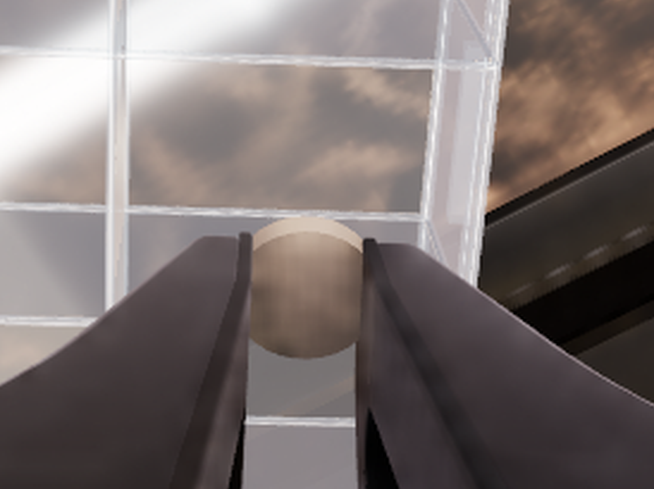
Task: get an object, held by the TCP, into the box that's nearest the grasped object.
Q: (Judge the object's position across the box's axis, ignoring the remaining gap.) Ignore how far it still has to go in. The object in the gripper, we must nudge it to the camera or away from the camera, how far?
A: To the camera, 6 mm.
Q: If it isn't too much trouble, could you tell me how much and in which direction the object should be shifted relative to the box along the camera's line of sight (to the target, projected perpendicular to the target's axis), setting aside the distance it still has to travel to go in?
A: 6 mm toward the camera
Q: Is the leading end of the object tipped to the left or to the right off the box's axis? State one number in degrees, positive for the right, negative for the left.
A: +1
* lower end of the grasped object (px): (304, 271)
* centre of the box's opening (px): (296, 197)
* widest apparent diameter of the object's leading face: 144 px
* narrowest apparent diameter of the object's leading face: 123 px
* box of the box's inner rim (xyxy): [113, 58, 490, 326]
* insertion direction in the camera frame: [-0.02, -0.33, 0.94]
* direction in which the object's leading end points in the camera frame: [0.00, -0.35, 0.94]
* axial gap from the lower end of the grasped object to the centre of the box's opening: 0.2 cm
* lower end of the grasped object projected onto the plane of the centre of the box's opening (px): (302, 259)
